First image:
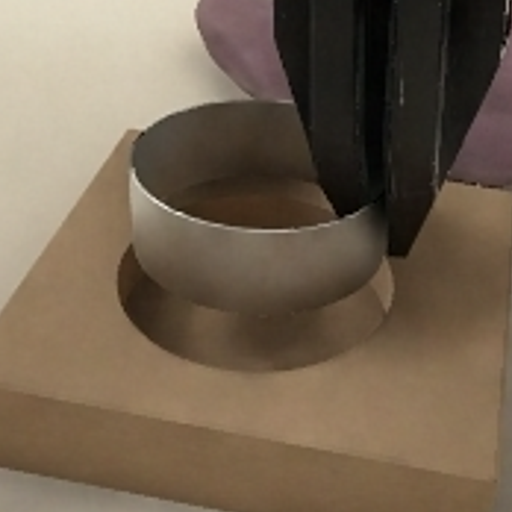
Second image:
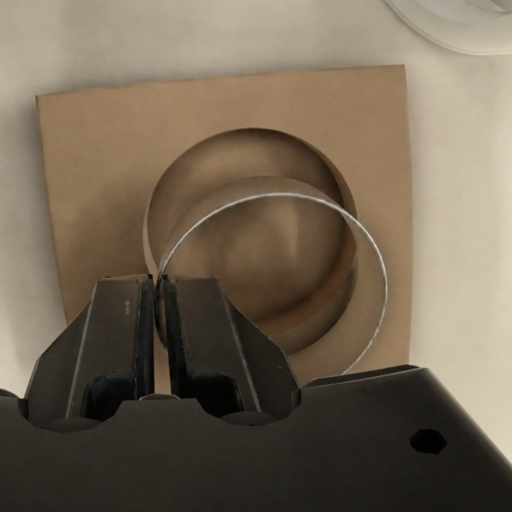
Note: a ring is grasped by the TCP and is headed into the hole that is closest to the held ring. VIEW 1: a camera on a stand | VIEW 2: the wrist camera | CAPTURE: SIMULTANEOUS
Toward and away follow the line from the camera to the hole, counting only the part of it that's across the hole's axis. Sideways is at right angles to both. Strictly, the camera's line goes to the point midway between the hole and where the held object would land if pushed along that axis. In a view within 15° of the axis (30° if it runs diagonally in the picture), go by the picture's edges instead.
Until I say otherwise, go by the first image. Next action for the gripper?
Tilt the ring's tail end 3° closer to the camera, pivoting on its leading end. Shift the ring 9.1 mm closer to the camera. Then guide it straight in.
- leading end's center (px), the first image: (261, 237)
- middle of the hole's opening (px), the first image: (257, 274)
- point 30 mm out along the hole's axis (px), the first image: (260, 133)
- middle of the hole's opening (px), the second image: (252, 238)
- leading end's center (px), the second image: (262, 276)
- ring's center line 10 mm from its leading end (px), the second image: (269, 294)
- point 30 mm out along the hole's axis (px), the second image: (271, 282)
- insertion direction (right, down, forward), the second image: [-0.03, -0.08, 1.00]
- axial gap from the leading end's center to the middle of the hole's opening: 1.6 mm
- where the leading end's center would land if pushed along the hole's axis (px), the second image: (261, 274)
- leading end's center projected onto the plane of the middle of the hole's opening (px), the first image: (260, 244)
